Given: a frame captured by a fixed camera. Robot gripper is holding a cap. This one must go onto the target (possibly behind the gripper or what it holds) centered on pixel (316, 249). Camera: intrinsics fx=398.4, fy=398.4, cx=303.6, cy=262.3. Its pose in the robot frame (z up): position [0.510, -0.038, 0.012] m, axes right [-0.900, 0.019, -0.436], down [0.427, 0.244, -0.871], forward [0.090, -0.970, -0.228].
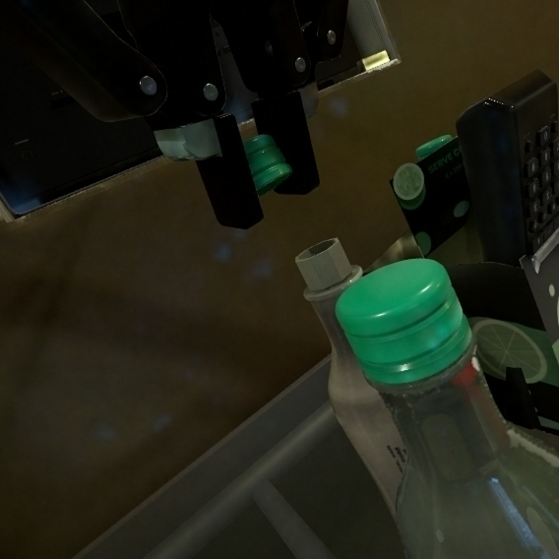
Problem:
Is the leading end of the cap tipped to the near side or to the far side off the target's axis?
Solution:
near side
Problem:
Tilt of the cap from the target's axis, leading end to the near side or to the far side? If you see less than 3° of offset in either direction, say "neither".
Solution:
near side
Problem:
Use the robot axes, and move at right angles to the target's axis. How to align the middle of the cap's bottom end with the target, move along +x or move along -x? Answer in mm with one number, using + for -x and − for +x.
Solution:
7.6
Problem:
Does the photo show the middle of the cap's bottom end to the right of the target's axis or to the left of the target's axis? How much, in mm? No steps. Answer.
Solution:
7.8 mm left
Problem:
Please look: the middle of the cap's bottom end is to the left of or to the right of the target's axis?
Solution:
left
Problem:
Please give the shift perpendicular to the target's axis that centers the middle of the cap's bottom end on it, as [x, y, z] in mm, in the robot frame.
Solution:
[-7.6, -2.2, 0.0]
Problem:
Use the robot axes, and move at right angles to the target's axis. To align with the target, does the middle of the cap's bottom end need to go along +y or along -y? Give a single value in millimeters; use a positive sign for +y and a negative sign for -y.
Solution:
-2.2
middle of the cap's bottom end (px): (264, 189)
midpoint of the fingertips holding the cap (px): (268, 204)
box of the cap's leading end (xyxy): [236, 171, 293, 207]
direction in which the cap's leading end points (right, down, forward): [0.52, 0.85, 0.09]
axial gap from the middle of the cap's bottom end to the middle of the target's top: 30.1 mm
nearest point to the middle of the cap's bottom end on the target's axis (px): (283, 180)
